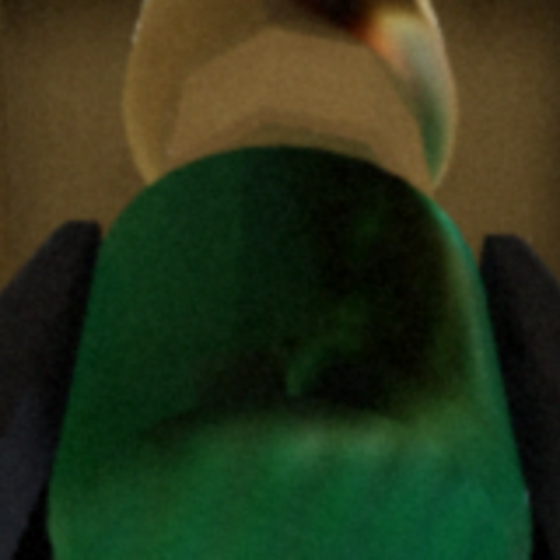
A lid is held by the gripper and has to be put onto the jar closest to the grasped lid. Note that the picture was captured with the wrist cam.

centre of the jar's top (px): (291, 242)
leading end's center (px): (286, 307)
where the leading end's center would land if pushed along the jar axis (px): (288, 226)
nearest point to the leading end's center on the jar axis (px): (290, 326)
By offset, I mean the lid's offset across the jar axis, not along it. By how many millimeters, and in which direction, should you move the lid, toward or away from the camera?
1.7 mm away from the camera
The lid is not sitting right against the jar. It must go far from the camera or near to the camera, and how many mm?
Far from the camera, by 1.7 mm.
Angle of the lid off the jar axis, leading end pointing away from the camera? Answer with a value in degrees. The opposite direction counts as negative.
-8
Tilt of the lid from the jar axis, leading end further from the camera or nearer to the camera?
nearer
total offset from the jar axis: 0.0017 m
